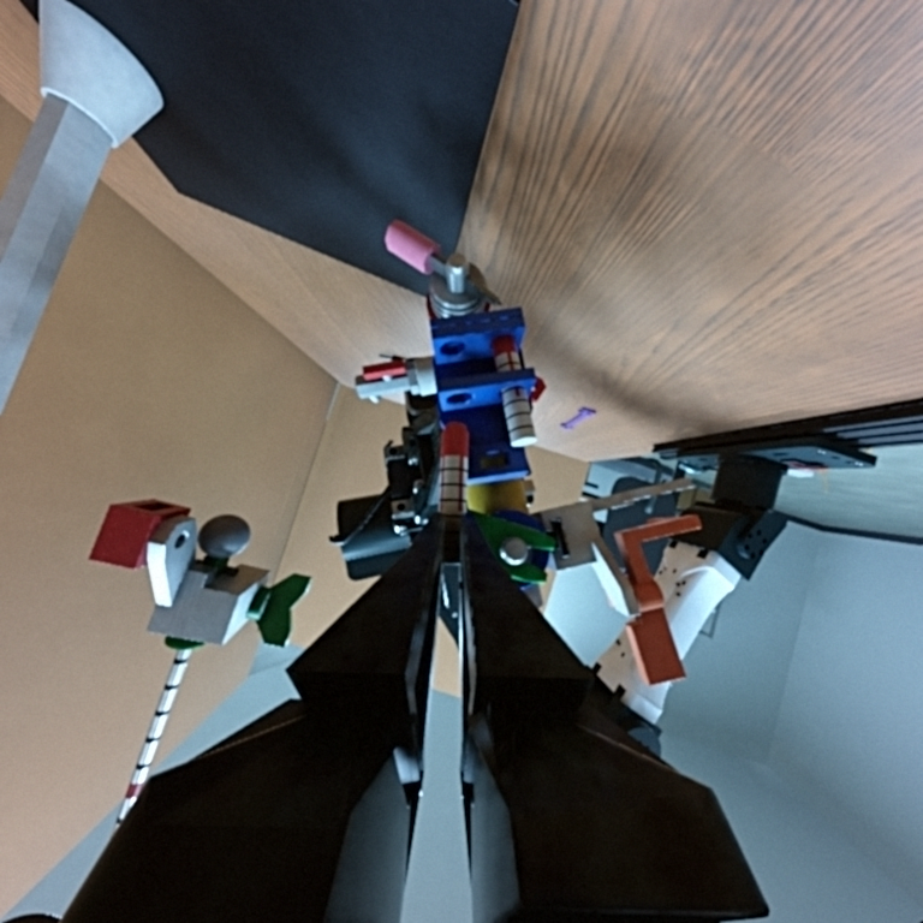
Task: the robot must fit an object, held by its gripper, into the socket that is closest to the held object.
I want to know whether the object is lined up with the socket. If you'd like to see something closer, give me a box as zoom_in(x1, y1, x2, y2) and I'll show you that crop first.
zoom_in(360, 360, 570, 570)
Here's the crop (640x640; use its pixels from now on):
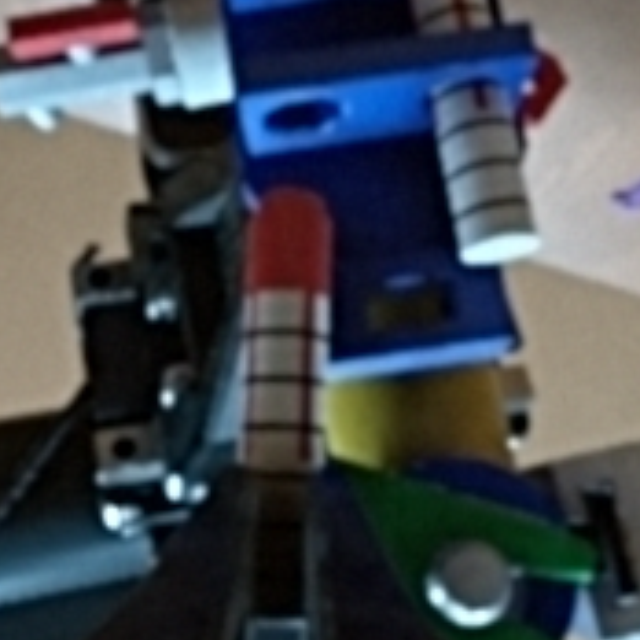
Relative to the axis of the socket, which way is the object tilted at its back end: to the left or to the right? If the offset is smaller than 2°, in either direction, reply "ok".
left
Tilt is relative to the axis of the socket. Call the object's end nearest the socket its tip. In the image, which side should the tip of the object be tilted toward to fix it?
Left
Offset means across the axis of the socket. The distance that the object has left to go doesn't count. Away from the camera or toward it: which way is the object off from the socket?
toward
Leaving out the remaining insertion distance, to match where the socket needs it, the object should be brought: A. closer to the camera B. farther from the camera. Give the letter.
B
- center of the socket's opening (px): (304, 117)
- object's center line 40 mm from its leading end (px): (278, 560)
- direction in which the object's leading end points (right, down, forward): [0.03, -0.98, 0.21]
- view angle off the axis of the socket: 67°
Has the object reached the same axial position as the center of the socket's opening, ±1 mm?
no
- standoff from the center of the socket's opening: 12.1 mm
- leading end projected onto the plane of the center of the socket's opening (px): (275, 100)
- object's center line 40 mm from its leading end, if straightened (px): (346, 555)
